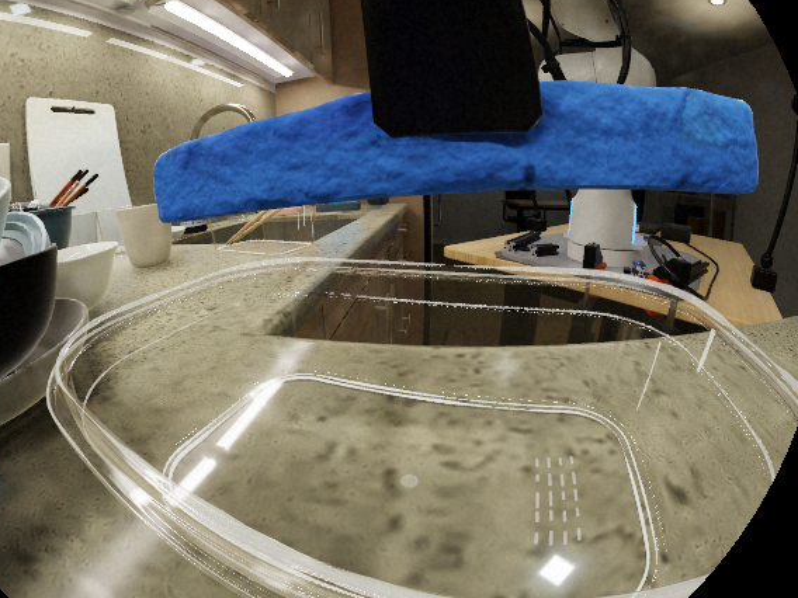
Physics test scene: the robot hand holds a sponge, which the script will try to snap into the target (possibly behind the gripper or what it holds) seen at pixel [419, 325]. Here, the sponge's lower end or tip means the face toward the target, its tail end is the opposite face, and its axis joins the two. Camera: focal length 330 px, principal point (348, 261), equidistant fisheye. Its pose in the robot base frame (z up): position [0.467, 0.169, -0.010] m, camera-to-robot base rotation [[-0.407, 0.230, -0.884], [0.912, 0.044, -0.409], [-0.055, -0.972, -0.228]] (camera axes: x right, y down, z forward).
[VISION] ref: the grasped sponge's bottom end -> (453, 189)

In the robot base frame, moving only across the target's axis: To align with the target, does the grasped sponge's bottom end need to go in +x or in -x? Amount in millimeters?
+x, 6.4 mm

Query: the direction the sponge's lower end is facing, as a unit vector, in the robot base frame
[0.00, 0.06, -1.00]

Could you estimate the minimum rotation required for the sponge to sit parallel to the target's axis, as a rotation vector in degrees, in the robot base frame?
[-3, 0, 0]

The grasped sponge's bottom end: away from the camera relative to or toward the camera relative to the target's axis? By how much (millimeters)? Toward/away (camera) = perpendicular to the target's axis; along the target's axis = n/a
Away, 5.2 mm

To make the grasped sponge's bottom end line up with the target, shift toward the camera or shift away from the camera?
Toward

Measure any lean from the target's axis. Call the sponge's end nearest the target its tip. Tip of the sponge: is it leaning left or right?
Right.

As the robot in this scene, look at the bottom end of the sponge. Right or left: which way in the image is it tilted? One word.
right

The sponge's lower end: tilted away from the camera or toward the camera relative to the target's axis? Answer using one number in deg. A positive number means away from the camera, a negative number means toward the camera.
-0.8

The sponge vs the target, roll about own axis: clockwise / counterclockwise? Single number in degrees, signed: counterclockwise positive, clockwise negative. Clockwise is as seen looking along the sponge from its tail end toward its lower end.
3.3
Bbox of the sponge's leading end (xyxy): [149, 184, 771, 227]
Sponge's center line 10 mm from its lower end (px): (449, 146)

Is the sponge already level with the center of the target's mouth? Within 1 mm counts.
No
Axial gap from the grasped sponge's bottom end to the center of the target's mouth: 31.5 mm
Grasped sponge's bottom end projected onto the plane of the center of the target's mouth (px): (452, 318)
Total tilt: 3.2 degrees
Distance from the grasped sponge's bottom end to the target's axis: 9.6 mm
